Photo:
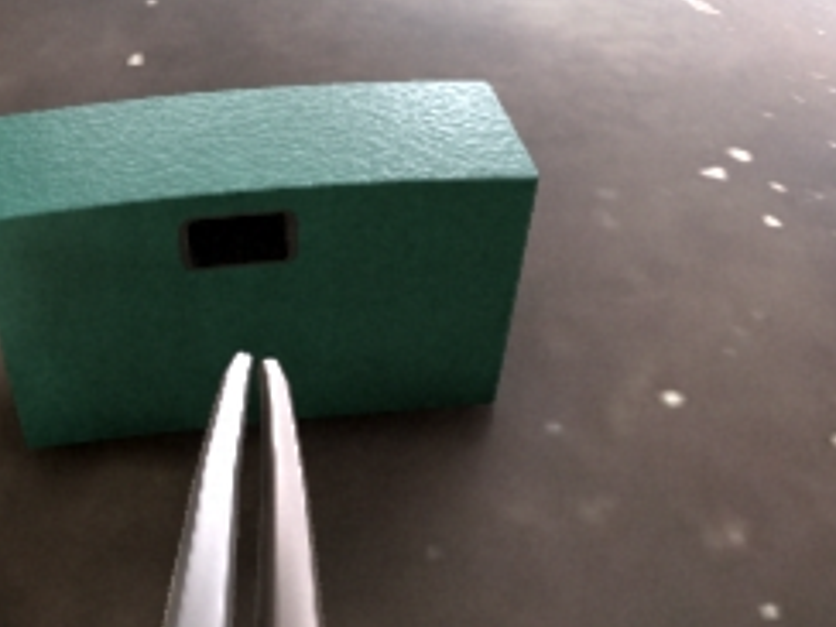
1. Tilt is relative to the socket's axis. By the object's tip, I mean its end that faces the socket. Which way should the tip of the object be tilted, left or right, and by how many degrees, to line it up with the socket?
Left, 6 degrees
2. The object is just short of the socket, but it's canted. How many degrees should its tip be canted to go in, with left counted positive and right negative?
+6°
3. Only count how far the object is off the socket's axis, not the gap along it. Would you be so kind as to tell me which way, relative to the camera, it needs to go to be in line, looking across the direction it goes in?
Away from the camera
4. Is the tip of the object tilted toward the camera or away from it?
away
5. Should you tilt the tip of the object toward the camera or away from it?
toward
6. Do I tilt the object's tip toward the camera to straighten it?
Yes.
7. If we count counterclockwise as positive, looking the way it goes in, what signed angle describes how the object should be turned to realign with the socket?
14°
